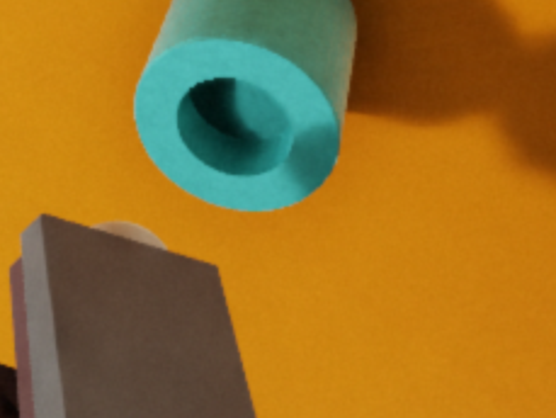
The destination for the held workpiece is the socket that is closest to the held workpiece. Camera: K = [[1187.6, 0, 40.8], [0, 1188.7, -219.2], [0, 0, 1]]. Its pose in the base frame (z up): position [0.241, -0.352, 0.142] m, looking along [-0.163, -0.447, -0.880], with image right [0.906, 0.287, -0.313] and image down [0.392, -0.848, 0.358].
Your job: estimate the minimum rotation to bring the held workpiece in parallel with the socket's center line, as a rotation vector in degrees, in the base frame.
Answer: [1, 1, 0]
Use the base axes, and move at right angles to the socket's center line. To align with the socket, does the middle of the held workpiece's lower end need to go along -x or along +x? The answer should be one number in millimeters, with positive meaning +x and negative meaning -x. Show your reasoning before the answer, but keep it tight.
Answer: Move right ≈ 6.8 mm, along [0.99, 0.11, 0.00]
Move to the far side ≈ -4.3 mm, along [0.11, -0.99, 0.00]
x: 6.8 × 0.99 + -4.3 × 0.11 = 6.3 mm
So: 6.3
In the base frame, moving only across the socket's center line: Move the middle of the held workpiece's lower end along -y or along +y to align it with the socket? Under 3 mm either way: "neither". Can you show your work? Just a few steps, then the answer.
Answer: Move right ≈ 6.8 mm, along [0.99, 0.11, 0.00]
Move to the far side ≈ -4.3 mm, along [0.11, -0.99, 0.00]
y: 6.8 × 0.11 + -4.3 × -0.99 = 5.0 mm
So: +y
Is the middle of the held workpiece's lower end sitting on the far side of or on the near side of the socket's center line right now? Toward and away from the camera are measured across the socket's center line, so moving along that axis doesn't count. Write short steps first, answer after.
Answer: Leading end at (128, 259), socket at (233, 127)
Gap along the axis ≈ 21.5 mm
Pushed straight in, it lands at (171, 134)
Its miss has a component of 27.9 px to the far side
Scale that way ≈ 6.57 px/mm
Offset = 27.9 / 6.57 = 4.2 mm
So: Far side
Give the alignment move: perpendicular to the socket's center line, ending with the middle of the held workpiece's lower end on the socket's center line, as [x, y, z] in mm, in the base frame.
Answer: [6.3, 5.0, 0.0]
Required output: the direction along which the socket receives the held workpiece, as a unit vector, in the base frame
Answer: [0.00, 0.00, -1.00]
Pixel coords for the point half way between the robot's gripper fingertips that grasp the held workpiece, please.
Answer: (49, 325)
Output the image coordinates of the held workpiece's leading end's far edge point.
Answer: (116, 299)
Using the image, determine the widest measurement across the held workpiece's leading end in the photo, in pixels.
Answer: 115 px
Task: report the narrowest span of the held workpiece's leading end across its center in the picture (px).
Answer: 83 px
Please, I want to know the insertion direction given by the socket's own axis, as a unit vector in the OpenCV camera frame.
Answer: [0.31, -0.36, 0.88]
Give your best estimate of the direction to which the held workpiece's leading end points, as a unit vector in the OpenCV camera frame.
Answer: [0.32, -0.35, 0.88]
